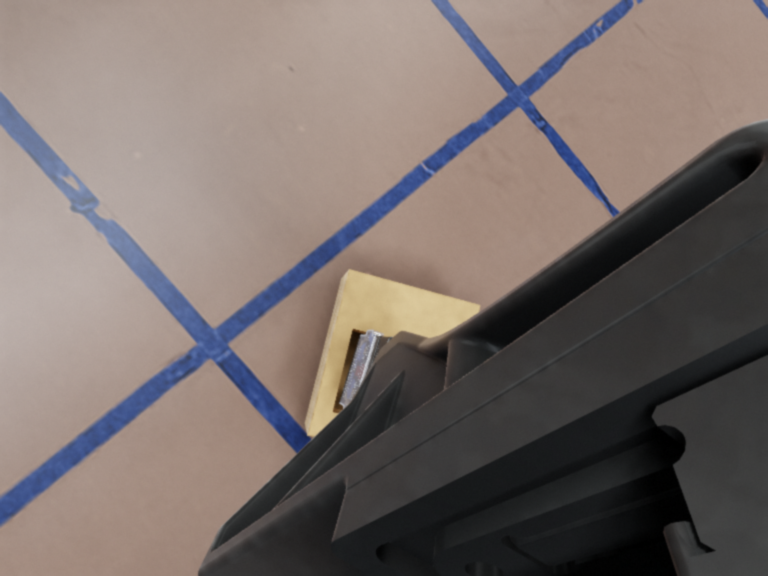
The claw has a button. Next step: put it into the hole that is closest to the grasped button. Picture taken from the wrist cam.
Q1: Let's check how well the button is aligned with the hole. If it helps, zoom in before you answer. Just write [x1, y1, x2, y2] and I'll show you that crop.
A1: [270, 300, 460, 490]
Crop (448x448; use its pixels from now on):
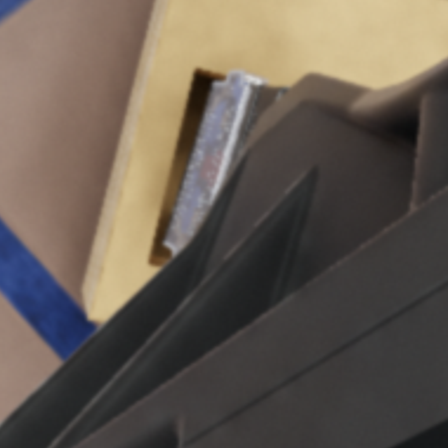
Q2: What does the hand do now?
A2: Swing the button's back end 7° to the left, pivoting on its leading end. Roll it 4° anticlockwise, as seen from its back end. Then push it straight in.
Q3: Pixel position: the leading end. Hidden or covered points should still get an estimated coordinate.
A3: (254, 180)
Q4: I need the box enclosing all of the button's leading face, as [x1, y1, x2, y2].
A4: [159, 74, 341, 286]
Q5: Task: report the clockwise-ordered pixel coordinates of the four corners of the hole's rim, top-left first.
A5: (195, 67), (341, 103), (300, 296), (147, 264)
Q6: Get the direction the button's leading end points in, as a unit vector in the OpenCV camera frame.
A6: [-0.34, 0.10, 0.94]
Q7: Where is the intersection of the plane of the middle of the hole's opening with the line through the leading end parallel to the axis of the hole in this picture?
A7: (248, 178)
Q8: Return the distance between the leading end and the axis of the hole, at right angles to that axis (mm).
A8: 1
